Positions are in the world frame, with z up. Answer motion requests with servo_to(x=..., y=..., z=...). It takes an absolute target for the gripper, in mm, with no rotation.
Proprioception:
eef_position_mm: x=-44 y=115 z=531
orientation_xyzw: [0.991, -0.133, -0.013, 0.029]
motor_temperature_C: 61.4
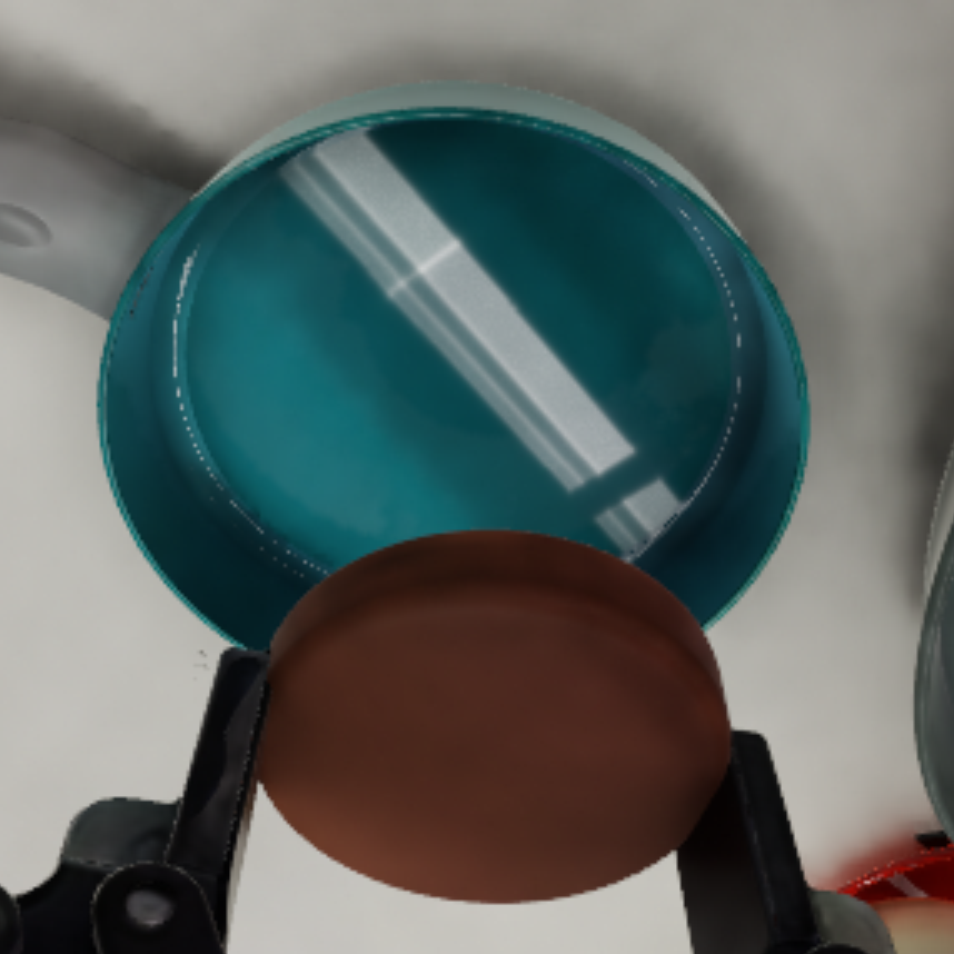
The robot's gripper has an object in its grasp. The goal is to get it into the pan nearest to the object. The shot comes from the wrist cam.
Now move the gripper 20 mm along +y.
servo_to(x=-44, y=135, z=531)
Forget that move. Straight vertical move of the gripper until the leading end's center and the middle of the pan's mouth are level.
servo_to(x=-44, y=115, z=496)
